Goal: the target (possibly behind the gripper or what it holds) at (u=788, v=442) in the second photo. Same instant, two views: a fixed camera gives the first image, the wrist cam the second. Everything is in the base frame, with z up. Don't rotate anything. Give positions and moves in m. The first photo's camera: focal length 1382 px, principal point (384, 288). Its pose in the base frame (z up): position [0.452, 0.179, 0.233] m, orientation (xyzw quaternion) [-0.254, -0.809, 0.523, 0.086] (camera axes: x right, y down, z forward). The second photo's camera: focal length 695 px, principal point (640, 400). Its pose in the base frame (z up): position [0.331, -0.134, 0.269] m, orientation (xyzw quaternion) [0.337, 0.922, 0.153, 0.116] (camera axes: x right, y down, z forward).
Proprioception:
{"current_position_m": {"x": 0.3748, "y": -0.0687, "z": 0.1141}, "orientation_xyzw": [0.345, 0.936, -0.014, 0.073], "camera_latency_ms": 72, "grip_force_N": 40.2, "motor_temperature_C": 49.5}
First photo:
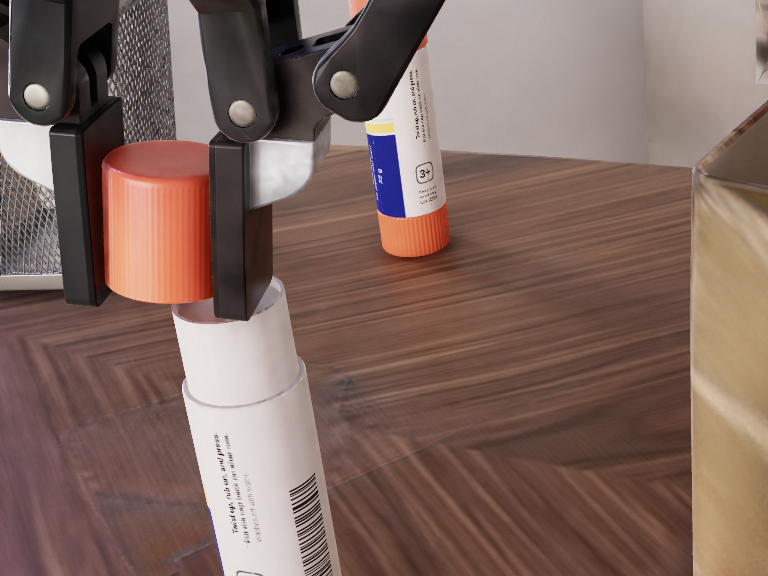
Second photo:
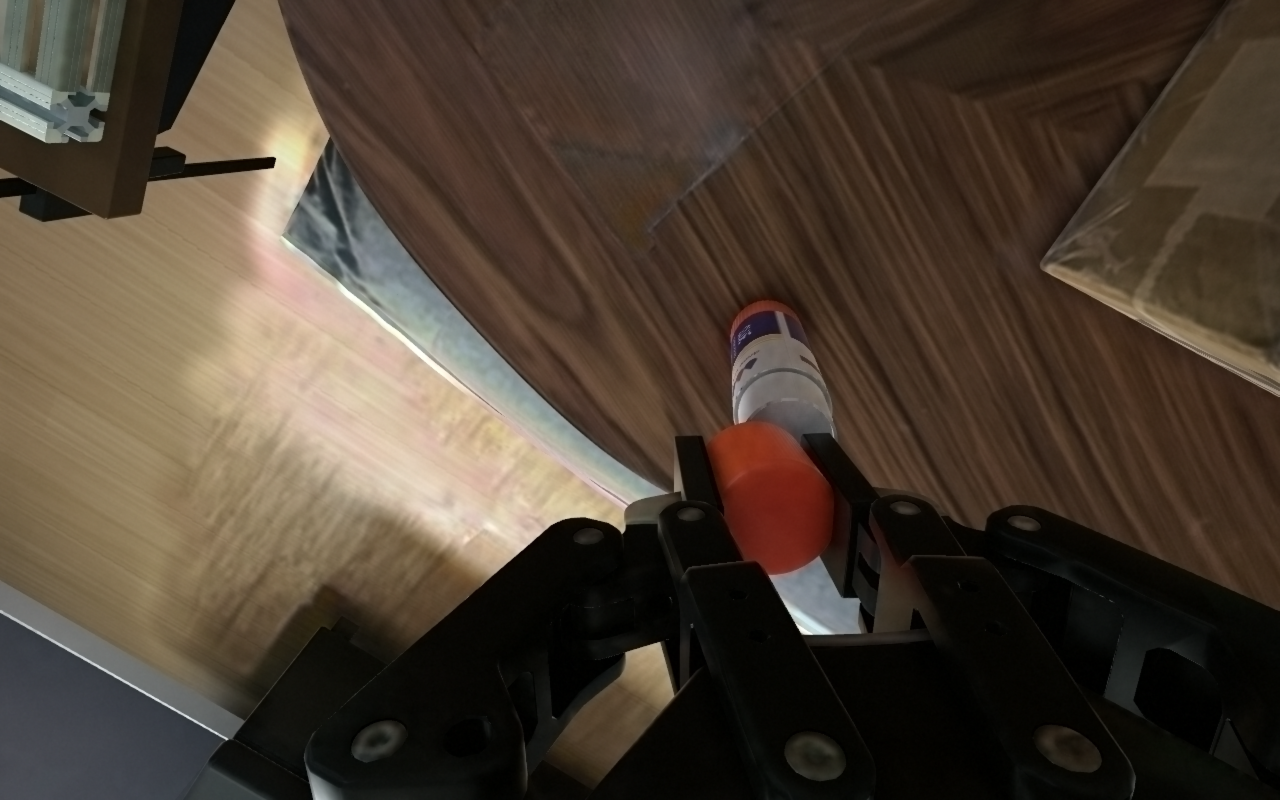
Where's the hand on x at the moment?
0.3748

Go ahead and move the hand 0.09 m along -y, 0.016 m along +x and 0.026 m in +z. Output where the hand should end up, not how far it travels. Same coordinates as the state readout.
{"x": 0.3908, "y": -0.1587, "z": 0.1401}

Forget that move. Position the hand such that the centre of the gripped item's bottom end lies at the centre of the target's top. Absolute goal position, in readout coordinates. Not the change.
{"x": 0.3644, "y": -0.0667, "z": 0.1066}
